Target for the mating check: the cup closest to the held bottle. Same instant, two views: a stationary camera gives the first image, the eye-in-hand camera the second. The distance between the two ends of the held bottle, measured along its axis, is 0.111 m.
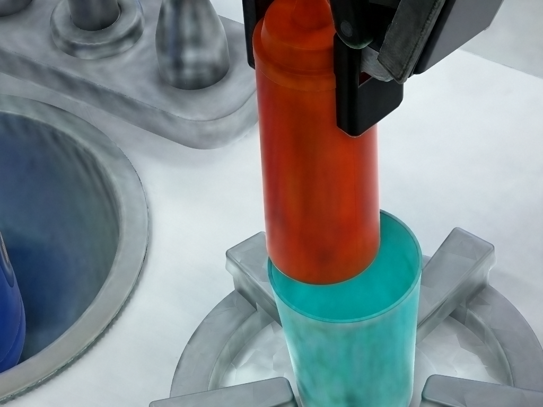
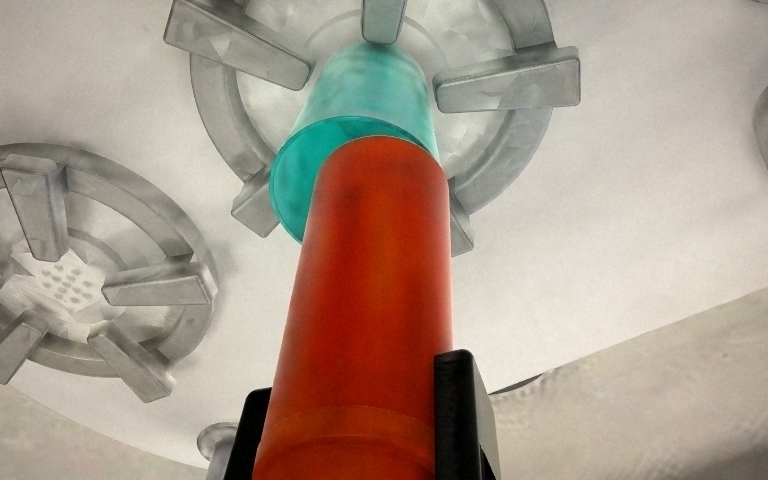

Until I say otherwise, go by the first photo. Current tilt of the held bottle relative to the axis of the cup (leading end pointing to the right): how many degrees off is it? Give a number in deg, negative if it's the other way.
-1
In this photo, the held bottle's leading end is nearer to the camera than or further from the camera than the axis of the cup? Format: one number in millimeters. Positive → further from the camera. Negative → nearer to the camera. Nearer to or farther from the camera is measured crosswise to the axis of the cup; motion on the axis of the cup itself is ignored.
5
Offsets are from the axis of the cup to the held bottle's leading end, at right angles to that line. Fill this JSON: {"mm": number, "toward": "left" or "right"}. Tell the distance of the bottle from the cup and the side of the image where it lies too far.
{"mm": 6, "toward": "left"}
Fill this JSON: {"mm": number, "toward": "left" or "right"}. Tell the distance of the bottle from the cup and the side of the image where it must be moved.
{"mm": 6, "toward": "right"}
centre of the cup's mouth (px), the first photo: x=344, y=261
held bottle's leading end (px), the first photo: x=323, y=243
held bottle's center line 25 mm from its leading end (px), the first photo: x=319, y=189
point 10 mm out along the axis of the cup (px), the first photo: x=342, y=240
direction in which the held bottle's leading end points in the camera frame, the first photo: [0.07, 0.67, 0.74]
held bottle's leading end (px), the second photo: x=381, y=192
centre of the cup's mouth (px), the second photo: x=356, y=196
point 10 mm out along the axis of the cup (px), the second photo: x=353, y=217
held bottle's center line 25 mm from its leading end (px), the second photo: x=375, y=251
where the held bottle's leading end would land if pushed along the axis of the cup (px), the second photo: x=382, y=185
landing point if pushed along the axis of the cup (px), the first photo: x=324, y=250
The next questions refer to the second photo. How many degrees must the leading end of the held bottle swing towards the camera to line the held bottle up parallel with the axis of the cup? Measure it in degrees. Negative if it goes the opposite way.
-1
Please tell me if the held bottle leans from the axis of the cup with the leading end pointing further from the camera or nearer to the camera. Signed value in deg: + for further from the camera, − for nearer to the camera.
-1
